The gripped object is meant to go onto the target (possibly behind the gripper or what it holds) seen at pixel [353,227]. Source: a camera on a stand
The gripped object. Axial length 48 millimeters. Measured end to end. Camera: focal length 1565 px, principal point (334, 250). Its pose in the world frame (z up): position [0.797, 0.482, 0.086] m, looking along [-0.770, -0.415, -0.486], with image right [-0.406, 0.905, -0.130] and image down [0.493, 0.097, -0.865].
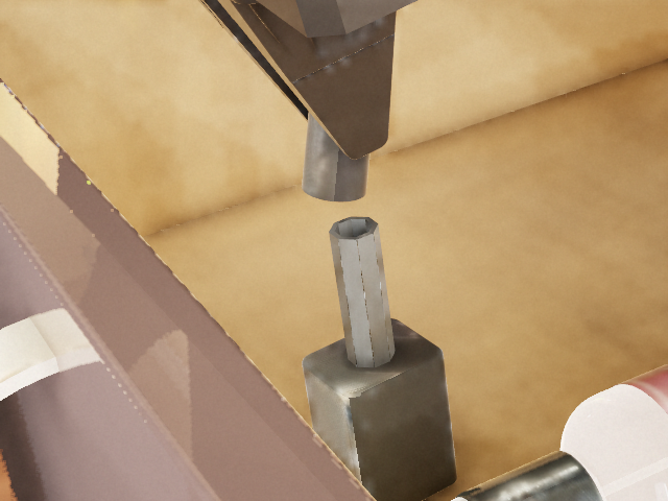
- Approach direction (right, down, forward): [0.13, 0.86, 0.49]
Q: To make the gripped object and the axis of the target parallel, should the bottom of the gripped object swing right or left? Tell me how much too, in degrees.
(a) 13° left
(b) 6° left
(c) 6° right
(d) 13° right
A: d
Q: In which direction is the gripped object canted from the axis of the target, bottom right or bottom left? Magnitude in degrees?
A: Left, 13°
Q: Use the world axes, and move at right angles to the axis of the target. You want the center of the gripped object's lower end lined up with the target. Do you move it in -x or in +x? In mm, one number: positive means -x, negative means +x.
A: -6.6
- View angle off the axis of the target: 62°
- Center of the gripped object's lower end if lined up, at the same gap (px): (349, 203)
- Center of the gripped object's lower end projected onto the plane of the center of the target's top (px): (337, 213)
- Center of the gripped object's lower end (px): (334, 189)
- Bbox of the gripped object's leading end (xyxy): [301, 176, 366, 202]
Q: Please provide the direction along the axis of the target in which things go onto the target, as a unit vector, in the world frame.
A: [0.00, 0.00, -1.00]
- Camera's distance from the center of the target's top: 40.5 cm
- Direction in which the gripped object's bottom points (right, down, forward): [-0.09, 0.91, 0.41]
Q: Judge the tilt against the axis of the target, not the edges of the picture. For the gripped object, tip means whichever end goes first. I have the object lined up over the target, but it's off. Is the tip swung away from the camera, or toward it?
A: Toward the camera.
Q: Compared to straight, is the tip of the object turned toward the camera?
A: Yes
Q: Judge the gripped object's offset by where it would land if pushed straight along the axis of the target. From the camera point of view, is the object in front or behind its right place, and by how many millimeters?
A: Behind, 9.3 mm
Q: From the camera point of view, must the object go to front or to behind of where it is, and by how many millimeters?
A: To front, 9.3 mm
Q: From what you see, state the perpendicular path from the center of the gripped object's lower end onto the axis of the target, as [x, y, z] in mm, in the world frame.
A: [6.6, 7.5, 0.0]
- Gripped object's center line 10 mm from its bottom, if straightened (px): (329, 155)
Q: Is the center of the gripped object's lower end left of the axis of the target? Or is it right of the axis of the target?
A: Left
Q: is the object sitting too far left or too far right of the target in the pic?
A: too far left
